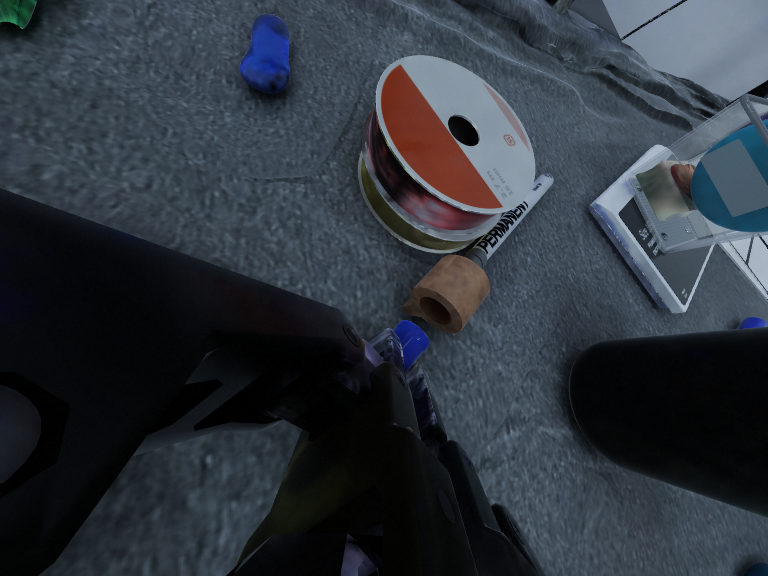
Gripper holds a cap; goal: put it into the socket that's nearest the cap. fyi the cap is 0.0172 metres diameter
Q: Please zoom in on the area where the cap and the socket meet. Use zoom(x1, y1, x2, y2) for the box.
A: zoom(370, 280, 470, 380)
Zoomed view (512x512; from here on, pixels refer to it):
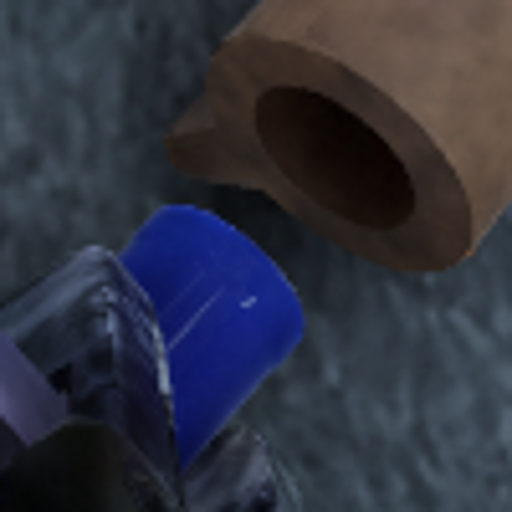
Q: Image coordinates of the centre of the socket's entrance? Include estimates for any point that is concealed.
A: (331, 158)
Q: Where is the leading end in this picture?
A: (231, 269)
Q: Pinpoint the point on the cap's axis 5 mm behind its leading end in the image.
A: (197, 308)
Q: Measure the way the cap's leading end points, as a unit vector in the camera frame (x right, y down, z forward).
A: [0.66, -0.62, 0.42]
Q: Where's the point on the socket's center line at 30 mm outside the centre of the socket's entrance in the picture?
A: (130, 395)
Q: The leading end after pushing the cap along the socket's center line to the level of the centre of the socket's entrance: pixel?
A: (322, 162)
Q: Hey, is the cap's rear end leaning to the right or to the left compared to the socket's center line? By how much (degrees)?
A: 1° left
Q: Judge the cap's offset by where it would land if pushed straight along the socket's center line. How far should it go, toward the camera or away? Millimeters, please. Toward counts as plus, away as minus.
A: +2 mm
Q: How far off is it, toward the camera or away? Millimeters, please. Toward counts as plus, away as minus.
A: -2 mm
